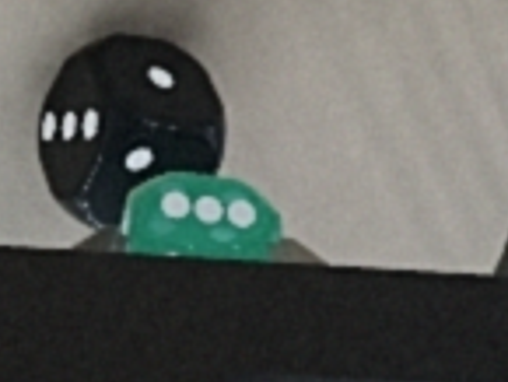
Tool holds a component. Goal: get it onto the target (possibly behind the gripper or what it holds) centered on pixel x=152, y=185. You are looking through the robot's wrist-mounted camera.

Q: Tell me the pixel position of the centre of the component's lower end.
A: (197, 211)

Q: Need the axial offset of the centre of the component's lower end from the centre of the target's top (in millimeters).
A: 4 mm

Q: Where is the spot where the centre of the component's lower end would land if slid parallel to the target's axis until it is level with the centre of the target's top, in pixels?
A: (182, 176)

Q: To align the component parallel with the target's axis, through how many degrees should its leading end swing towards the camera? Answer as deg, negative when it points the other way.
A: -2.9

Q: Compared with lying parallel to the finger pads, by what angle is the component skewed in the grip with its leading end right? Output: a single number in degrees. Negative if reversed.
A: -0.1

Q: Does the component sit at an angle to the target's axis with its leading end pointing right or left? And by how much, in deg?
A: Right, 23.6°

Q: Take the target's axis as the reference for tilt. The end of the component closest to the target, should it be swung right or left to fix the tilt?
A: It should be swung left.
